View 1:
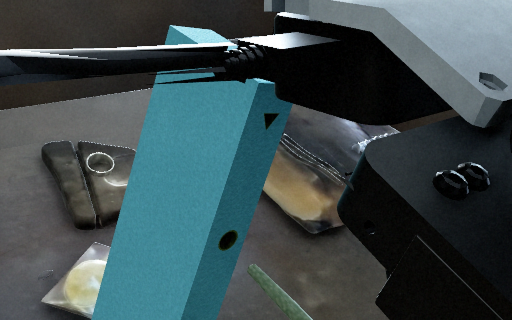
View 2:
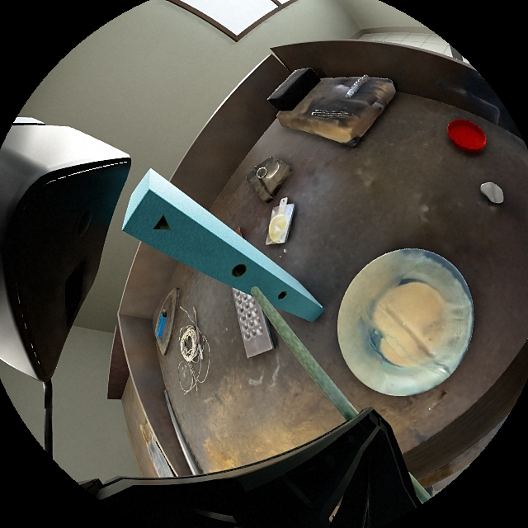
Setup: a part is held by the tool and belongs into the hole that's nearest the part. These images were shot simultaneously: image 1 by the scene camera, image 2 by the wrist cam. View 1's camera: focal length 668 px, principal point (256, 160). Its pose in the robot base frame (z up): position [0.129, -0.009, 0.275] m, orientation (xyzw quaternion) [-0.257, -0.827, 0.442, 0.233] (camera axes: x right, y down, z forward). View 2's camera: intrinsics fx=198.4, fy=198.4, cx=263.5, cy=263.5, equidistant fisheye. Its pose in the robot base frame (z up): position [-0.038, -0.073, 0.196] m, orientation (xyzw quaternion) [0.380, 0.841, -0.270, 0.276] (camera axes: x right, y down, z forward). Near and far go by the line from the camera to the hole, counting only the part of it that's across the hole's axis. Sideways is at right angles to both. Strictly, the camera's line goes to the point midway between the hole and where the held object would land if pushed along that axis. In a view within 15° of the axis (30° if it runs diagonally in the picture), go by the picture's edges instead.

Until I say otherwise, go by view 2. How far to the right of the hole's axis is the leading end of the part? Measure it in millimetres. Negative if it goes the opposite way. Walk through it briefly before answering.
Leading end at (253, 288), hole at (239, 270)
Gap along the axis ≈ 13.4 mm
Pushed straight in, it lands at (241, 272)
Its miss has a component of 1.3 px right
Scale that way ≈ 1.89 px/mm
Offset = 1.3 / 1.89 = 0.7 mm
Answer: 0.7
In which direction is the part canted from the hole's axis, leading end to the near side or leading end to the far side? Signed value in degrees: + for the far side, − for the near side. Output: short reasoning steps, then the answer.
If it were straight, the part would be seen about 52° from end-on
It's seen about 55° from end-on
Its back end leans 55 - 52 = 3° to the far side, so its leading end points to the near side
Answer: -3
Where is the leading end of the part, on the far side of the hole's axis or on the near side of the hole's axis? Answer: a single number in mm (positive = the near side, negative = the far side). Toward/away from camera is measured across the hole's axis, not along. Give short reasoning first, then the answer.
View 2: leading end at (253, 288), hole at (239, 270)
View 1: leading end at (250, 267), hole at (228, 240)
Let g be the gap along the axis, d the offset away from view 2's camera, and s the offset to the right in view 2
s ≈ 0.7 mm
In view 2 it looks 11.0 mm out along the axis: 0.71 g + 0.7 d = 11.0
In view 1 it looks 1.7 mm across the axis (down is positive): 0.95 d - 0.32 s = 1.7
Solving: g = 13.5 mm, d = 2.0 mm
Answer: -2.0
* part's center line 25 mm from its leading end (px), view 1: (297, 315)
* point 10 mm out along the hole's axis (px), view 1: (245, 256)
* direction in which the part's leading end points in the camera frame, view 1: [-0.61, -0.52, 0.60]
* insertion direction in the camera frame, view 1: [-0.63, -0.48, 0.61]
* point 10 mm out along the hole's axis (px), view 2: (247, 282)
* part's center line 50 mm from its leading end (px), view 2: (317, 373)
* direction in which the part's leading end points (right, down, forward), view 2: [-0.51, -0.59, 0.63]
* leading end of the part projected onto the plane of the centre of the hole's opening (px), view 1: (226, 245)
